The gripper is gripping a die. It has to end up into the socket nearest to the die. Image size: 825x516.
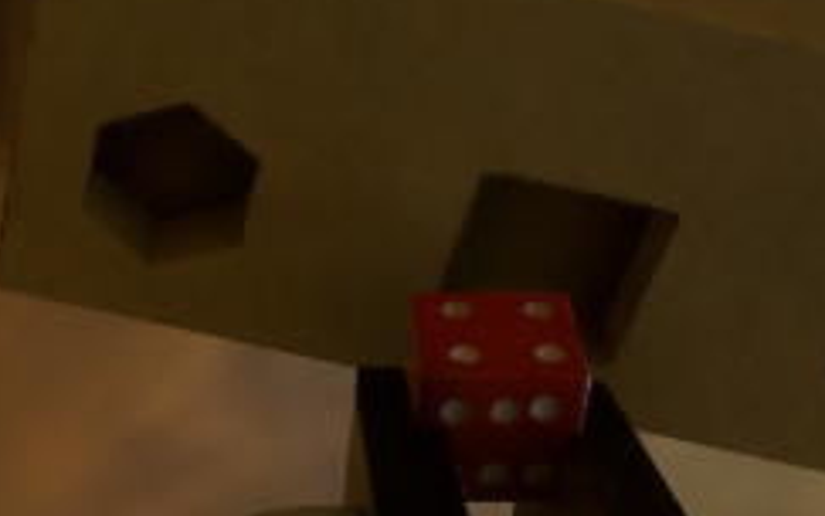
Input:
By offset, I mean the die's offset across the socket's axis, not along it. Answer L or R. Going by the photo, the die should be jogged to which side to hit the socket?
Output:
R
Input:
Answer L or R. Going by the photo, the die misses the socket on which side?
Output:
L
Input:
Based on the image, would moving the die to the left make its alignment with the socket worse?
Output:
Yes
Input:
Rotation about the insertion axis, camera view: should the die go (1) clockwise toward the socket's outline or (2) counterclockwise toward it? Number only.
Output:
1
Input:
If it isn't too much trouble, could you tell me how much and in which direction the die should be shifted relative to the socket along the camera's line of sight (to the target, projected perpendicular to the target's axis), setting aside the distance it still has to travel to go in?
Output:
1 mm away from the camera
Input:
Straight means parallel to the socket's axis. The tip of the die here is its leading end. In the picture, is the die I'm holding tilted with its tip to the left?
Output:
Yes
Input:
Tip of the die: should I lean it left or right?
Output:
Right.
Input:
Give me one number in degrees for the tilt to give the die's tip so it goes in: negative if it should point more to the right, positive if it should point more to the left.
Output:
-6°
